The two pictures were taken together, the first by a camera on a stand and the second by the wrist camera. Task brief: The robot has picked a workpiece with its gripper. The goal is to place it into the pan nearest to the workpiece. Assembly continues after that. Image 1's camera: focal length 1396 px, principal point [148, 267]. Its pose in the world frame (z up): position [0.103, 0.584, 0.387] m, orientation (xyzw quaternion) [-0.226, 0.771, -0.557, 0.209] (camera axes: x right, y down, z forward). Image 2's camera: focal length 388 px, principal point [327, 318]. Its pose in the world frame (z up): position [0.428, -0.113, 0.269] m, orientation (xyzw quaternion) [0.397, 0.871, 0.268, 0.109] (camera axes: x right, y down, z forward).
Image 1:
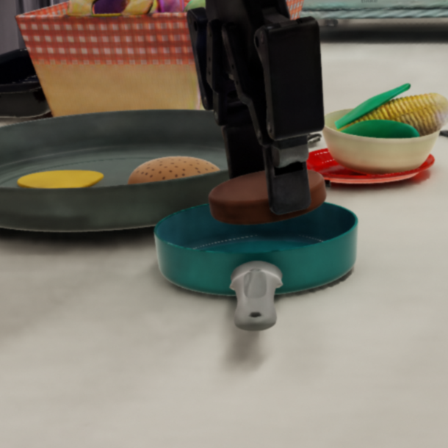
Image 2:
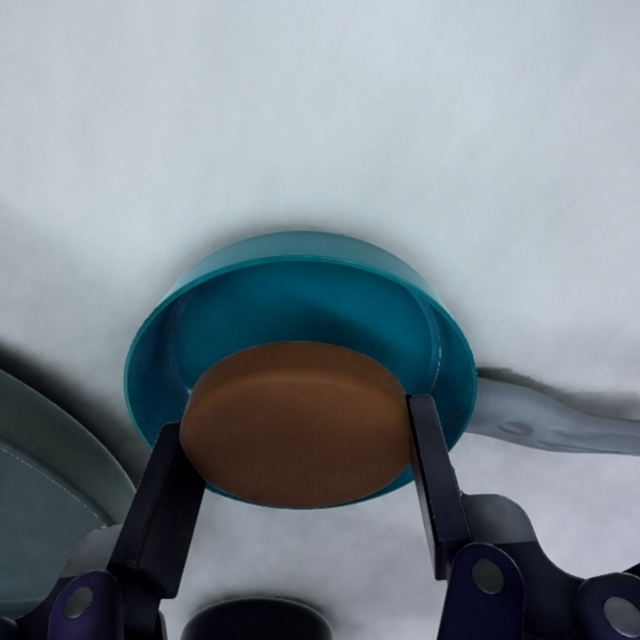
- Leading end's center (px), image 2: [300, 416]

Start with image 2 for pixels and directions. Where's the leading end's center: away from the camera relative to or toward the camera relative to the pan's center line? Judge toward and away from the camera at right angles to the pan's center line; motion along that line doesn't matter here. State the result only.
Toward

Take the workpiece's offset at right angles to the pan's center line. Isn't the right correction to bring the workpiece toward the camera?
No

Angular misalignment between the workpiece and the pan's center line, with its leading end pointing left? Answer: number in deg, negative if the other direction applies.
1
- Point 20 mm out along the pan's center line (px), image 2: [301, 466]

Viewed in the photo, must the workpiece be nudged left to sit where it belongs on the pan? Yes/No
No

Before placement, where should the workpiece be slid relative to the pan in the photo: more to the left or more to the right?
It should be slid more to the right.

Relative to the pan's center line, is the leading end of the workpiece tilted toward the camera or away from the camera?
Toward

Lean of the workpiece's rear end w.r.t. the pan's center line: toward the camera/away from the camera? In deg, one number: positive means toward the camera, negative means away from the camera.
-6
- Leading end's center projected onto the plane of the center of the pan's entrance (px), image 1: [269, 222]
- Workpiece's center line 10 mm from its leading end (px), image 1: [266, 190]
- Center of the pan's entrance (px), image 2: [303, 413]
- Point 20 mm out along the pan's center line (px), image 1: [253, 188]
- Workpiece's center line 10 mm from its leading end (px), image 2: [299, 445]
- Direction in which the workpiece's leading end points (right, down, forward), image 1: [0.17, 0.94, 0.30]
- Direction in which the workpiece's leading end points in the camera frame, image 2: [-0.03, -0.64, 0.77]
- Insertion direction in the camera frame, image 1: [0.07, 0.95, 0.29]
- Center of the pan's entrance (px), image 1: [255, 223]
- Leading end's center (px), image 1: [268, 207]
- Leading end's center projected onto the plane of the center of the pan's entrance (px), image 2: [301, 396]
